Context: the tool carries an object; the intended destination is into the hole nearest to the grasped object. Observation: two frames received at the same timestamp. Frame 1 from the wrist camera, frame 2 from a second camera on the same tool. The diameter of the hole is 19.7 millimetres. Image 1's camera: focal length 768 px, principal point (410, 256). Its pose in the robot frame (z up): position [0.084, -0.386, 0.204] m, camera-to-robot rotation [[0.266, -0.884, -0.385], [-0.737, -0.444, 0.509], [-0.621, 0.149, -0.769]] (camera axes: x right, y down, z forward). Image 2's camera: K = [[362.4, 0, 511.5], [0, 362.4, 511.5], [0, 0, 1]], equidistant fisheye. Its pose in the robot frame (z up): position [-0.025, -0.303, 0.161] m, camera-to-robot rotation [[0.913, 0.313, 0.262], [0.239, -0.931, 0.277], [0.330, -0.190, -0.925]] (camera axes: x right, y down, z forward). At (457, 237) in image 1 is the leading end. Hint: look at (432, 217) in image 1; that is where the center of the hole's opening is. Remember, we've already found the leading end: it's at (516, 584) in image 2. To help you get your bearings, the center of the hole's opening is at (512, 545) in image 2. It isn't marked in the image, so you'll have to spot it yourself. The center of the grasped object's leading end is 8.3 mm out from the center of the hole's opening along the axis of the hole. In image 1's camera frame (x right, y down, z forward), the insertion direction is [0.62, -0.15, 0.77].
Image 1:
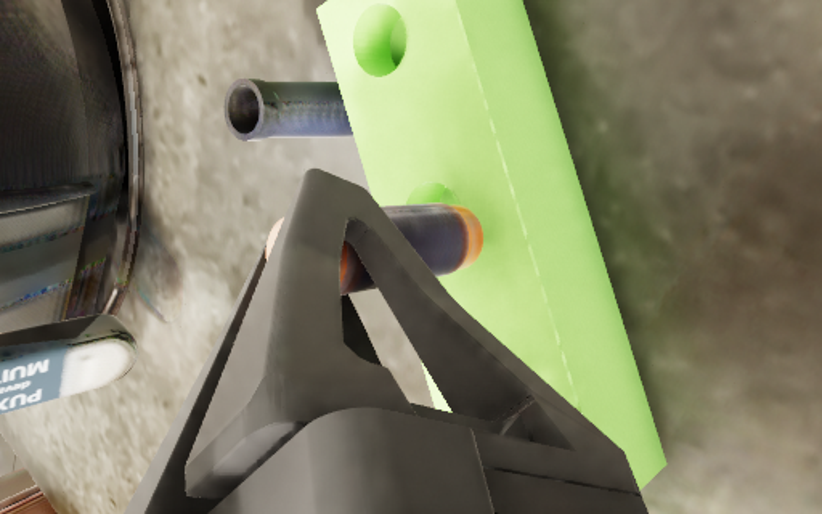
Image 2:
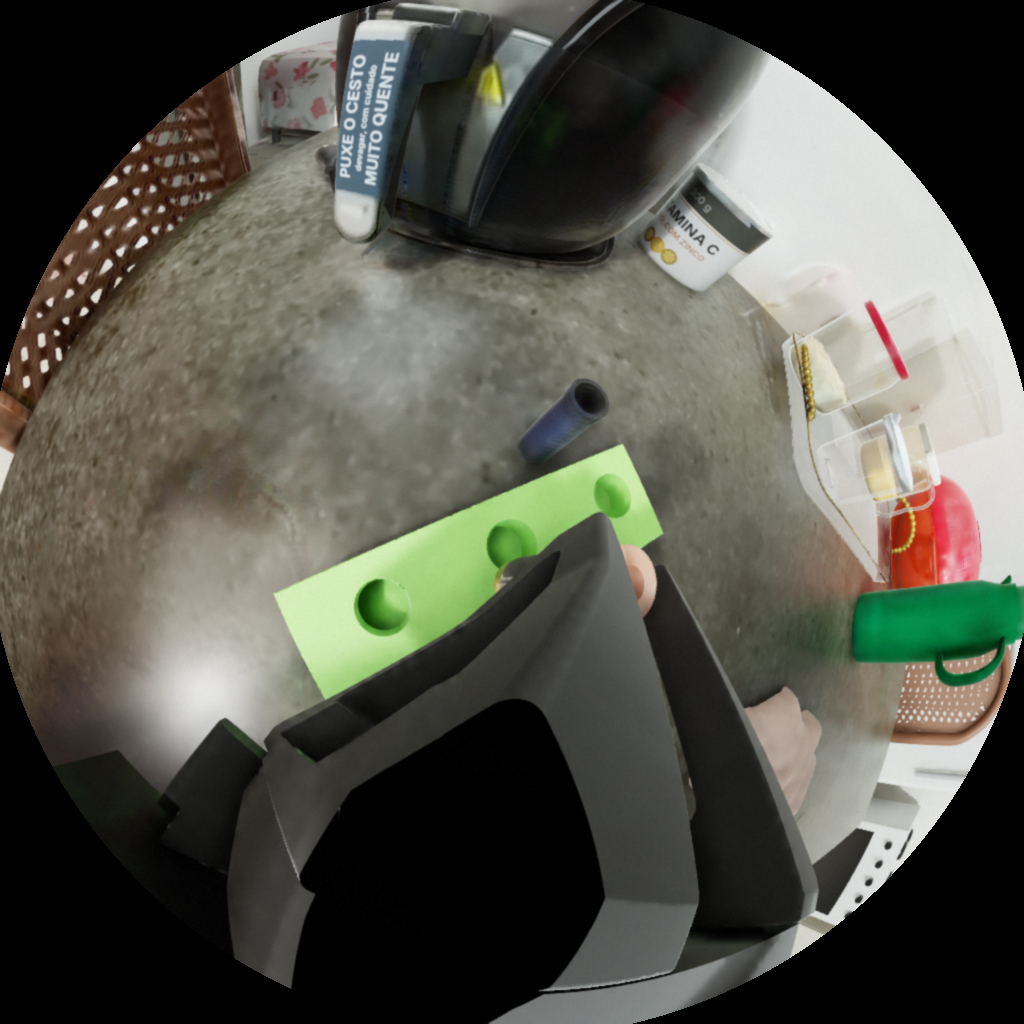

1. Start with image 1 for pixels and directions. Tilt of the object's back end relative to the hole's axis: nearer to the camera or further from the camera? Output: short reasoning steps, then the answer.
If it were straight, the object would be seen about 36° from end-on
It's seen about 34° from end-on
Its back end leans 36 - 34 = 2° nearer to the camera, so its leading end points further from the camera
=> nearer

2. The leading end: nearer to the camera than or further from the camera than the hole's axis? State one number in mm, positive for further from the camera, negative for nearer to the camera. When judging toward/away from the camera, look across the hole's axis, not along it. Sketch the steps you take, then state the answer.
Image 1: leading end at (457, 237), hole at (432, 217)
Image 2: leading end at (516, 584), hole at (512, 545)
Let g be the gap along the axis, d the offset away from image 1's camera, and s the offset downward in image 1
s ≈ 6.3 mm
In image 1 it looks -5.2 mm out along the axis: 0.61 g + 0.79 d - 0.02 s = -5.2
In image 2 it looks 12.9 mm across the axis (down is positive): -1.0 d + 0.03 s = 12.9
Solving: g = 8.1 mm, d = -12.7 mm
=> -12.7

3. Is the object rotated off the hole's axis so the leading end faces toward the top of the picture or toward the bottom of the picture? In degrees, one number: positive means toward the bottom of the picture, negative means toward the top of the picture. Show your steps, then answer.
Leading end at (457, 237)
30 mm back along its center line: (382, 246)
If it were straight, that would be at (380, 254)
The difference has a component of 7.4 px toward the top of the picture
At about 4.46 px/mm, that's 7.4 / 4.46 = 1.7 mm
Its back end leans asin(1.7 / 30) = 3° that way, so its leading end points toward the bottom of the picture
=> 3

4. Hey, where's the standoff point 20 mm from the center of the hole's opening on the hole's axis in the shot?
(385, 226)

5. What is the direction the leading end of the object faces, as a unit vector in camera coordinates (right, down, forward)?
[0.61, -0.09, 0.79]

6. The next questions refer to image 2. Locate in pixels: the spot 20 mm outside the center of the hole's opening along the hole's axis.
(533, 539)

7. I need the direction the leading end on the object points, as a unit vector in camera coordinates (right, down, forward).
[-0.39, 0.17, 0.90]

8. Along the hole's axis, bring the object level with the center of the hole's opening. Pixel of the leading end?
(508, 584)

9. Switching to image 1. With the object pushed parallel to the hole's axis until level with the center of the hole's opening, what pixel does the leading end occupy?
(475, 233)

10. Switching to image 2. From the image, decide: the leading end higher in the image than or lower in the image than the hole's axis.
lower
